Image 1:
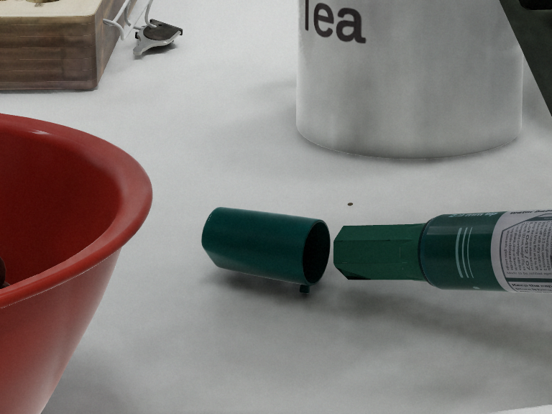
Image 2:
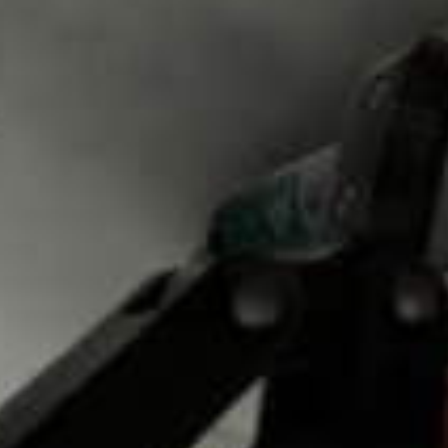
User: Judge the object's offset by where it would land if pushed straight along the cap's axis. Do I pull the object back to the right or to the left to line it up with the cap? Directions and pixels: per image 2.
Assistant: right
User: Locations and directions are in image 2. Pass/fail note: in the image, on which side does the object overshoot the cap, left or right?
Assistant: Left
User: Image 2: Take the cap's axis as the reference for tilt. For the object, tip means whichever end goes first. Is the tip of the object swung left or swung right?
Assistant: It's swung left.
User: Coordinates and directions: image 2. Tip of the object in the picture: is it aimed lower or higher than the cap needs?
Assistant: higher
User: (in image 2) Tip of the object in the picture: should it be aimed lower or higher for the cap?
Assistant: lower
